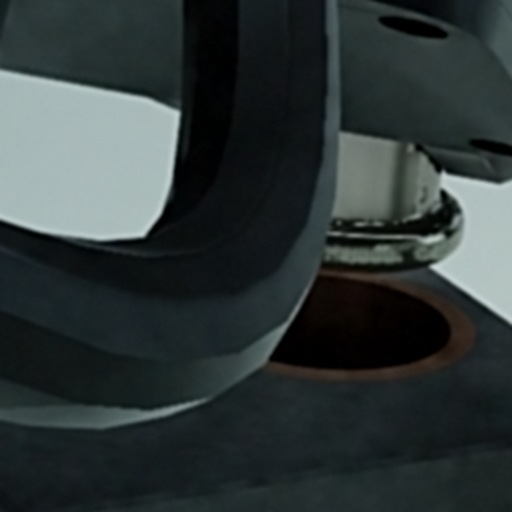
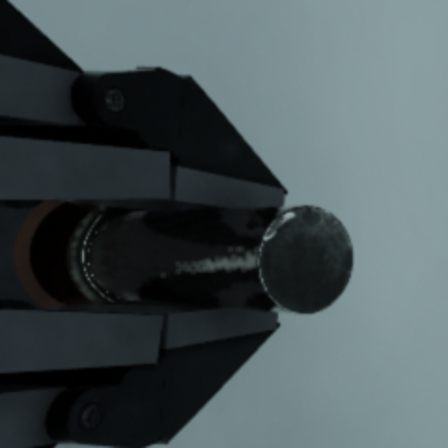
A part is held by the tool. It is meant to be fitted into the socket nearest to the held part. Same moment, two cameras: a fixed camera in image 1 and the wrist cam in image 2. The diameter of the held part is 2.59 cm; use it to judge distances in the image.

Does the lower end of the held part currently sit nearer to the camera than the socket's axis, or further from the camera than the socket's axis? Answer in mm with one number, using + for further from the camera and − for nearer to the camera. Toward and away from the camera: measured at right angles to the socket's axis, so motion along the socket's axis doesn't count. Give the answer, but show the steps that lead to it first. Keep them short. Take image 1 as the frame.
Image 1: leading end at [341, 235], socket at [324, 320]
Image 2: leading end at [131, 254], socket at [101, 252]
Let g be the gap along the axis, d the offset away from image 1's camera, and s the offset to the right in image 1
s ≈ 0.9 mm
In image 1 it looks 9.2 mm out along the axis: 0.93 g + 0.37 d = 9.2
In image 2 it looks 5.4 mm out along the axis: 0.37 g + 0.89 d + 0.25 s = 5.4
Solving: g = 9.1 mm, d = 2.0 mm
Answer: 2.0

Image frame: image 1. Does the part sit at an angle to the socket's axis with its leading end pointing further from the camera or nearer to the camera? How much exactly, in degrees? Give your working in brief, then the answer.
Leading end at [341, 235]
10 mm back along its center line: [350, 146]
If it were straight, that would be at [350, 146]
The difference has a component of 0.2 px further from the camera
At about 2.91 px/mm, that's 0.2 / 2.91 = 0.1 mm
Its back end leans asin(0.1 / 10) = 1° that way, so its leading end points nearer to the camera
Answer: nearer, 1°

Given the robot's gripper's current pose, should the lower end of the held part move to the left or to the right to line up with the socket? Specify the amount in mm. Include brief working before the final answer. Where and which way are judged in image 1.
Leading end at [341, 235], socket at [324, 320]
Gap along the axis ≈ 9.1 mm
Pushed straight in, it lands at [333, 314]
Its miss has a component of 8.9 px to the right
Scale that way ≈ 9.38 px/mm
Offset = 8.9 / 9.38 = 0.9 mm
Answer: left, 0.9 mm

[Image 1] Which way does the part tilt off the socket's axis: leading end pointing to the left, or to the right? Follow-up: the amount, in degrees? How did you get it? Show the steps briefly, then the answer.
Leading end at [341, 235]
10 mm back along its center line: [350, 146]
If it were straight, that would be at [350, 146]
The difference has a component of 0.4 px to the right
At about 9.53 px/mm, that's 0.4 / 9.53 = 0.0 mm
Its back end leans asin(0.0 / 10) = 0° that way
Answer: 0°
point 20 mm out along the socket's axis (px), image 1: [341, 143]
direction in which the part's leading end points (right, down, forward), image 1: [-0.13, 0.95, 0.30]
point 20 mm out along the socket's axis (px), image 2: [144, 253]
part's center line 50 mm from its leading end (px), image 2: [261, 258]
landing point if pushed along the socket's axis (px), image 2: [112, 254]
